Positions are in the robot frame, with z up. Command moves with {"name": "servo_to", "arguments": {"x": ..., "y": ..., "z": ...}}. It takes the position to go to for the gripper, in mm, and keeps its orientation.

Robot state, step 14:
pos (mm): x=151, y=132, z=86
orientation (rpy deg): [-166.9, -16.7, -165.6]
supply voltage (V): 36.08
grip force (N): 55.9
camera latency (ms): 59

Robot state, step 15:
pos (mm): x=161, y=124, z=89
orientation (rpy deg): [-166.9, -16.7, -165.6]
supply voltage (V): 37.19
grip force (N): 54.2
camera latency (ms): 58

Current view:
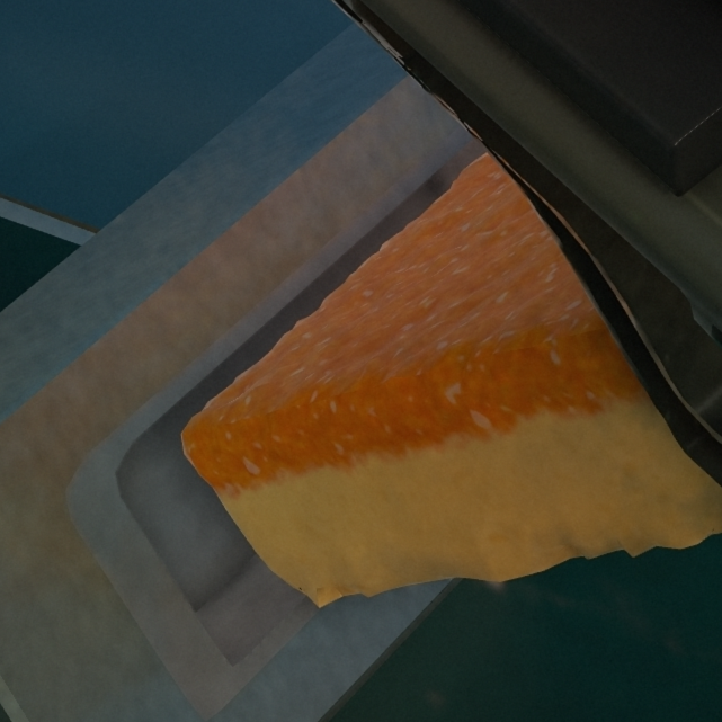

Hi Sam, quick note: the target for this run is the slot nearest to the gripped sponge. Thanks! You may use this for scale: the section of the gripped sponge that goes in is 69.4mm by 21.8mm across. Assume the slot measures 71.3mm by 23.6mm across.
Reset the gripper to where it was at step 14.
{"name": "servo_to", "arguments": {"x": 151, "y": 132, "z": 86}}

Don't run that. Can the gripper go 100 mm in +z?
{"name": "servo_to", "arguments": {"x": 161, "y": 124, "z": 189}}
